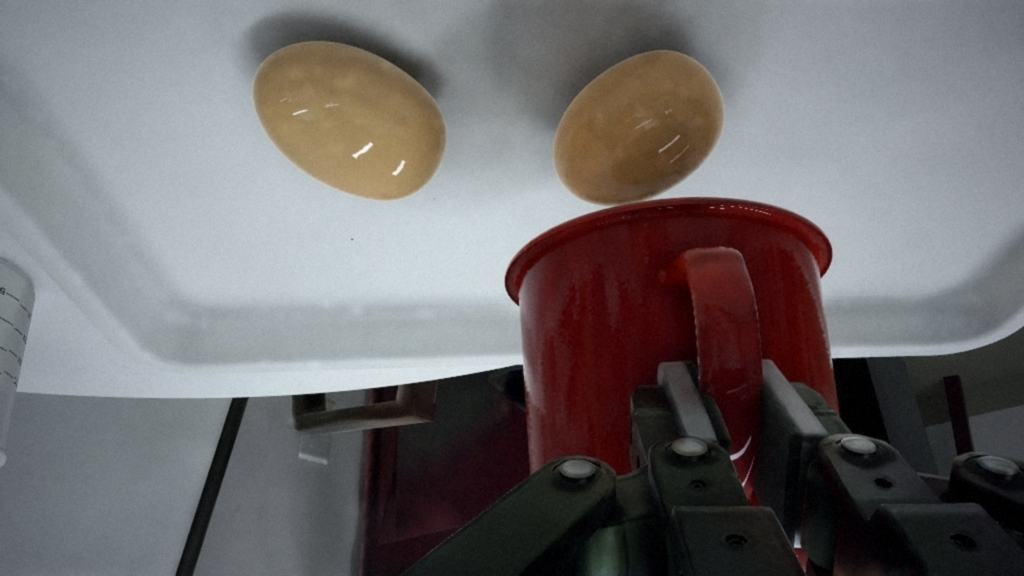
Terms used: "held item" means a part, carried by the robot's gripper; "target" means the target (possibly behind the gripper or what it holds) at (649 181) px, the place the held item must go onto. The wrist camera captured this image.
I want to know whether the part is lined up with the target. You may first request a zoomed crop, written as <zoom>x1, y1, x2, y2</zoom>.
<zoom>390, 60, 820, 490</zoom>
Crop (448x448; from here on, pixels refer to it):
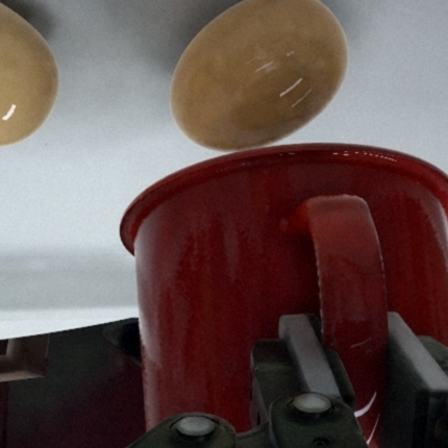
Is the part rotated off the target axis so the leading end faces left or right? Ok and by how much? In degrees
2° right
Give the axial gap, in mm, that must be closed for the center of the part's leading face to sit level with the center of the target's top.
34.9 mm
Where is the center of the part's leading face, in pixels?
x=282, y=217
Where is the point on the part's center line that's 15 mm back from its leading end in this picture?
x=287, y=267
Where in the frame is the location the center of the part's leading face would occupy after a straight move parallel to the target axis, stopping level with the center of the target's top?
x=267, y=118
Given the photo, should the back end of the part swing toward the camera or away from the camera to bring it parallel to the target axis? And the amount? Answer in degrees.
7° toward
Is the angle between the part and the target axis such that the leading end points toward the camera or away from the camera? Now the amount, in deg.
7° toward
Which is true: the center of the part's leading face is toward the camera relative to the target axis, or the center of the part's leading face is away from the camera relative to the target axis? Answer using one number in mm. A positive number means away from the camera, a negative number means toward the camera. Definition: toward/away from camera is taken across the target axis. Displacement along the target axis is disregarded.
-4.1
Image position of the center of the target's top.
x=270, y=126
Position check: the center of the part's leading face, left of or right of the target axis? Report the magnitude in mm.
0.4 mm left
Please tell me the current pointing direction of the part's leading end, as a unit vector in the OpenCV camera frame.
[-0.02, -0.92, 0.38]
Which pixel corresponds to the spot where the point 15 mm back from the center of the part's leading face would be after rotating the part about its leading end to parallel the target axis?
x=289, y=264
